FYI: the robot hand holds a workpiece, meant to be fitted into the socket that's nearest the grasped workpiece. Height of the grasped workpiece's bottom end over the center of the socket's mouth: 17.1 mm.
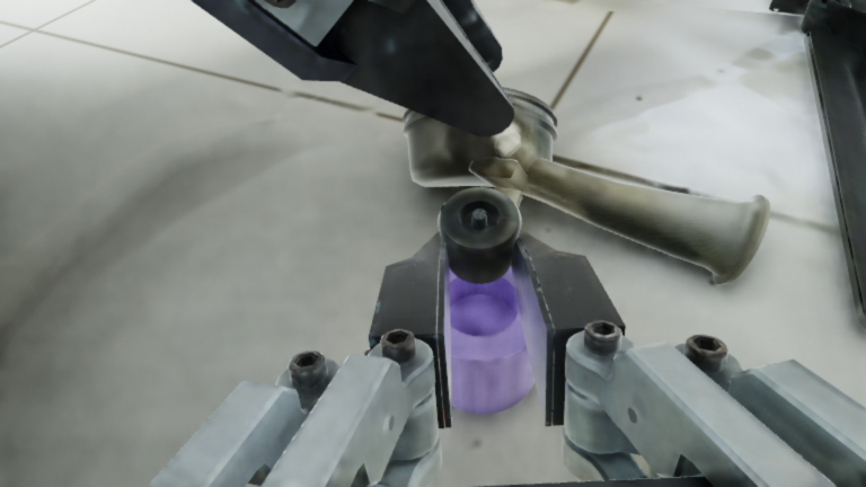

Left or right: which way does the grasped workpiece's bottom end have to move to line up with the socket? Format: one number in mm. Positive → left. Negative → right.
0.2
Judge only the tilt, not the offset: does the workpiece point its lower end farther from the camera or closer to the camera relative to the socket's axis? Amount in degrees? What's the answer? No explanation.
Farther, 7°
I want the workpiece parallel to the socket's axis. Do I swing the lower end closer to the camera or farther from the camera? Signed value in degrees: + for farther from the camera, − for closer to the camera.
-7
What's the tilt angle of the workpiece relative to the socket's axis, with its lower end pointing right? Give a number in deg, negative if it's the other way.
-1
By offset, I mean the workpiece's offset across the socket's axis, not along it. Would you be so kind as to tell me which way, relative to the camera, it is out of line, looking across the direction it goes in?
Away from the camera
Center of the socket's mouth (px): (479, 302)
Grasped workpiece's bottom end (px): (479, 258)
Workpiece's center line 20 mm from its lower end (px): (479, 213)
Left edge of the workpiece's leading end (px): (446, 259)
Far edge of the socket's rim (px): (479, 271)
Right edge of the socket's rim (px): (519, 301)
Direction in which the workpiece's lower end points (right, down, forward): [0.07, 0.57, 0.82]
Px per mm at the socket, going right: 3.4
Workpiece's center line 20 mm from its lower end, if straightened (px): (478, 206)
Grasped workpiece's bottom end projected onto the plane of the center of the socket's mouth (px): (480, 295)
